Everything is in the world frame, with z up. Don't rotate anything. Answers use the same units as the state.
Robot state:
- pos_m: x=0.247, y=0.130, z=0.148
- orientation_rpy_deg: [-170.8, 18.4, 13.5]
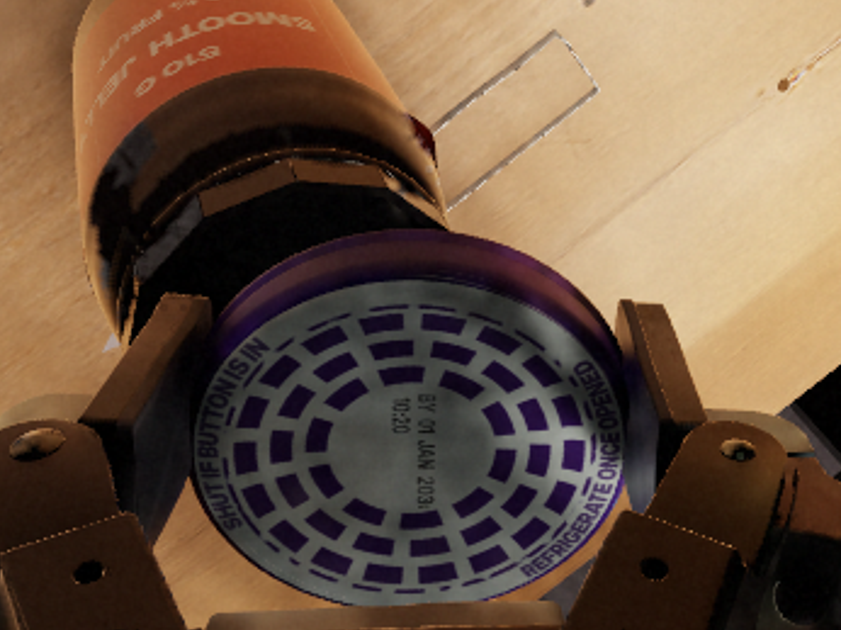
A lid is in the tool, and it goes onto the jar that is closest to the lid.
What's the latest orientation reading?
[-170.8, 18.4, 13.5]
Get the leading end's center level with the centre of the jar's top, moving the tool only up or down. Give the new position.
x=0.247, y=0.130, z=0.118
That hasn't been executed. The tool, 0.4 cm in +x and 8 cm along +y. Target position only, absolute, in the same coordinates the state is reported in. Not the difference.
x=0.251, y=0.210, z=0.148
